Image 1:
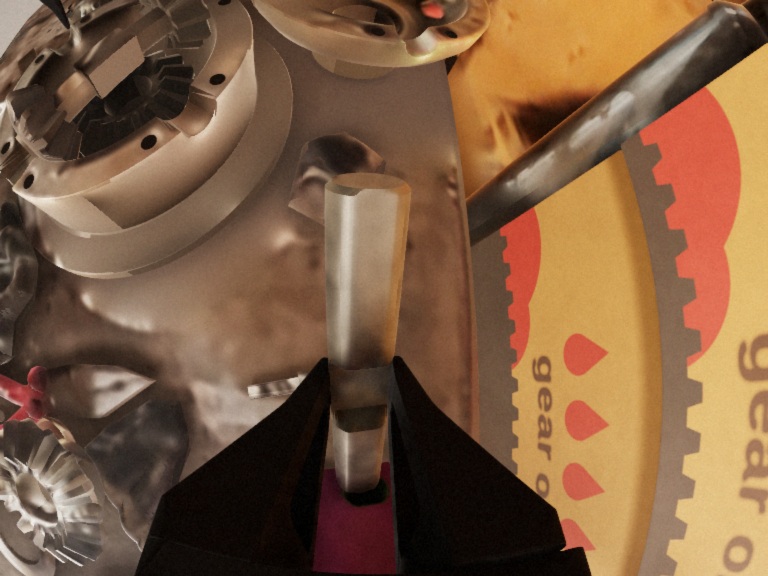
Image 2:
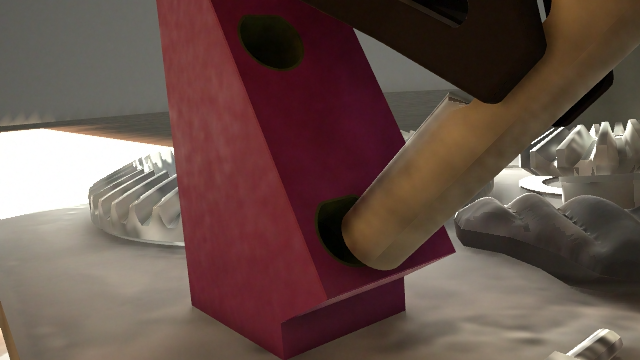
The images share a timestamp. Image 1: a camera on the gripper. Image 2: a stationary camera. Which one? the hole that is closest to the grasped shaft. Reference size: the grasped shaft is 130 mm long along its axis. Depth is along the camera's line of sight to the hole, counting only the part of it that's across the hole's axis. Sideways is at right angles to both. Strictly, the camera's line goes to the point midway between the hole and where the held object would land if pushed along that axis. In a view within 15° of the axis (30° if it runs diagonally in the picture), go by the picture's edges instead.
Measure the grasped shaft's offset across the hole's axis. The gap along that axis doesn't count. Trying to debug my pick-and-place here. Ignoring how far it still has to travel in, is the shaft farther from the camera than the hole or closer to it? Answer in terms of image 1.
Farther
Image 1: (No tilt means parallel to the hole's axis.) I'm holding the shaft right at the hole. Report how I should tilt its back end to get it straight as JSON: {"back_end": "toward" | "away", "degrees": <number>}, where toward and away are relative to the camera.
{"back_end": "away", "degrees": 12}
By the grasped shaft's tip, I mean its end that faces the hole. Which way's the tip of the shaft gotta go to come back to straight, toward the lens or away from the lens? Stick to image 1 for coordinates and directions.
Toward
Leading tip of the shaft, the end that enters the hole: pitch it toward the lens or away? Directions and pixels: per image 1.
Toward the lens
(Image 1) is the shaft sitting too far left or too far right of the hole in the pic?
too far left
